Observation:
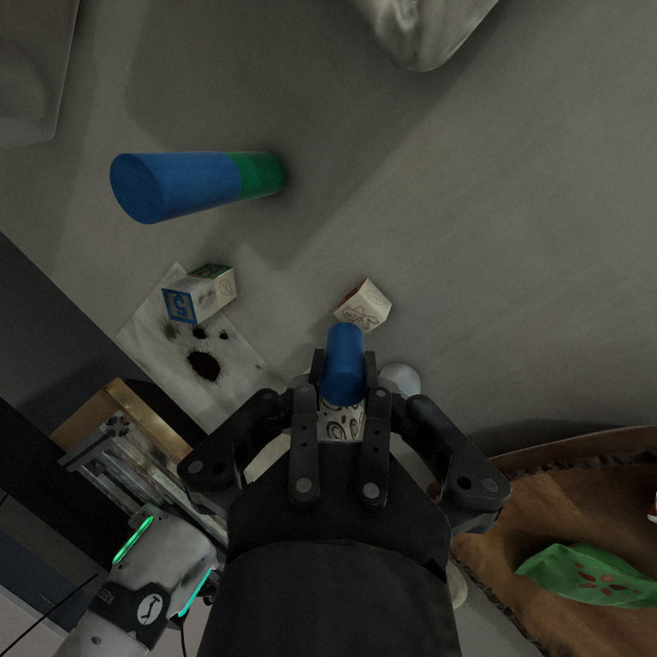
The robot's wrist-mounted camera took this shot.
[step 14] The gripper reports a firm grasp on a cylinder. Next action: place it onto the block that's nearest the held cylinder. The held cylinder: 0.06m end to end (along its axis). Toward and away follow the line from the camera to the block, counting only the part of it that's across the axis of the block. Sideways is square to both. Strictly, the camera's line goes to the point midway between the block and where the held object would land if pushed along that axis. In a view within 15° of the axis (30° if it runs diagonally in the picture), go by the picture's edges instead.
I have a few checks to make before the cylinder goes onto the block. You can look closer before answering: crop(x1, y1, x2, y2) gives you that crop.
crop(240, 270, 420, 450)
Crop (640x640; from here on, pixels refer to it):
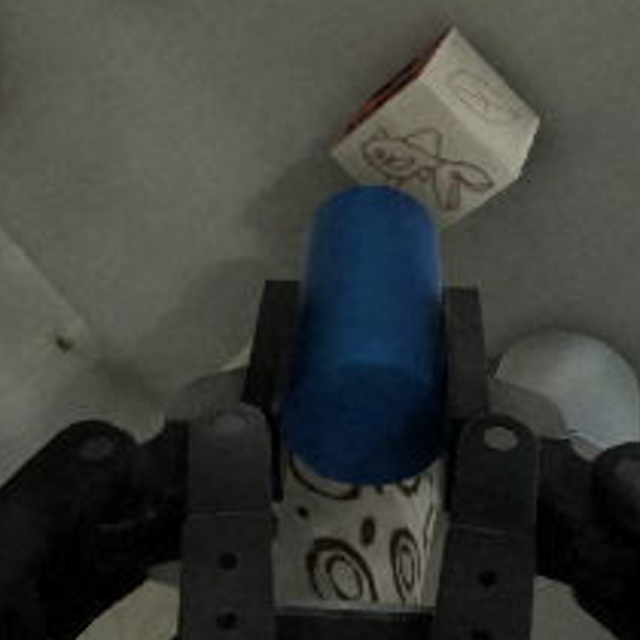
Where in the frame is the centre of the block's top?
(419, 165)
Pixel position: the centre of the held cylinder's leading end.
(371, 241)
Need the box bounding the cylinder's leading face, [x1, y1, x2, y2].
[305, 183, 438, 295]
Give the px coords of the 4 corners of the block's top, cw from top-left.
(325, 153), (419, 74), (518, 178), (419, 249)
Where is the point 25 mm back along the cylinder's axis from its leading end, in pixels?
(369, 307)
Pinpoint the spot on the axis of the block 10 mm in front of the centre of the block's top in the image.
(407, 187)
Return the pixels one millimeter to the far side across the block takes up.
4.0
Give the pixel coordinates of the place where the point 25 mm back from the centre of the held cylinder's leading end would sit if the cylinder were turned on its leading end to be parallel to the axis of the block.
(335, 304)
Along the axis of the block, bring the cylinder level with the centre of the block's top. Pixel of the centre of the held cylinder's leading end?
(380, 225)
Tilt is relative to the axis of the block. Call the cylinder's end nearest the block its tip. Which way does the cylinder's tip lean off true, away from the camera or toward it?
Away
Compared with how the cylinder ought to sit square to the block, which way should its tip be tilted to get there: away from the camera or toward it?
Toward it
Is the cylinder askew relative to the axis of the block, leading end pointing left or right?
left
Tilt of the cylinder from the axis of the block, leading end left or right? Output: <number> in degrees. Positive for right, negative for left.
-14
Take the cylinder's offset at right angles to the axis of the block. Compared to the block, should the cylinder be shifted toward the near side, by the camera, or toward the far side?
Toward the near side, 18.6 mm.
